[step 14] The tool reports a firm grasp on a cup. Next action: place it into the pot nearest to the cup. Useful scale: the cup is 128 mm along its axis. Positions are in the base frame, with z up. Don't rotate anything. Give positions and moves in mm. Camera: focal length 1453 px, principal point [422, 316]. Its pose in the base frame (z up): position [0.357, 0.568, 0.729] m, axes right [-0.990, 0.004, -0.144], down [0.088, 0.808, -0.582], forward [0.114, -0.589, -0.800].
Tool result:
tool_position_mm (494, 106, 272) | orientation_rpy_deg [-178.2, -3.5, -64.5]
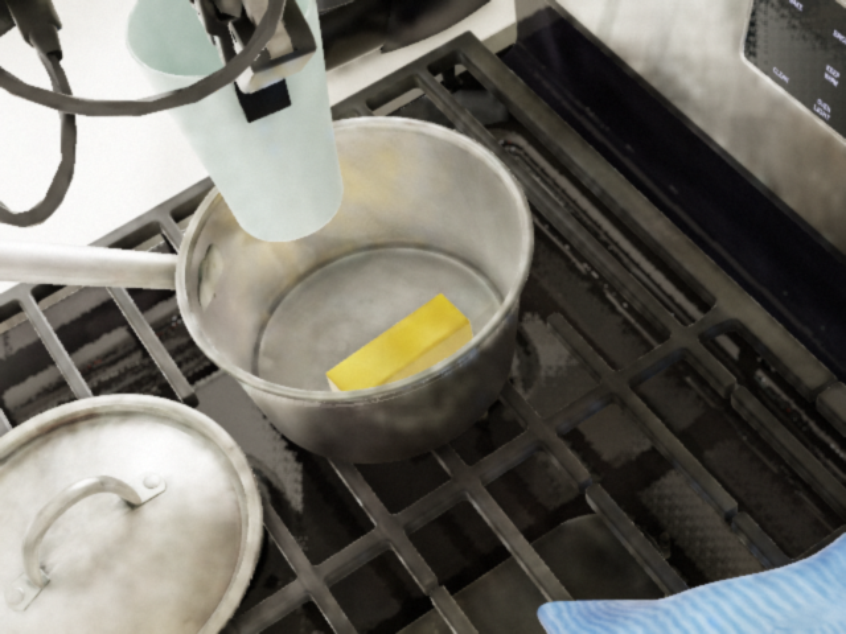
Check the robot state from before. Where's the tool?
(494, 106, 272)

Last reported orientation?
[-178.2, -3.5, -64.5]

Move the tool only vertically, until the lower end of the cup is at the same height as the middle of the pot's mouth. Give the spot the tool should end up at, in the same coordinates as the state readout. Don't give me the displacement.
(494, 106, 238)

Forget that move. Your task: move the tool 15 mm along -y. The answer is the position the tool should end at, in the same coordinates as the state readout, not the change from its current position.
(494, 91, 272)
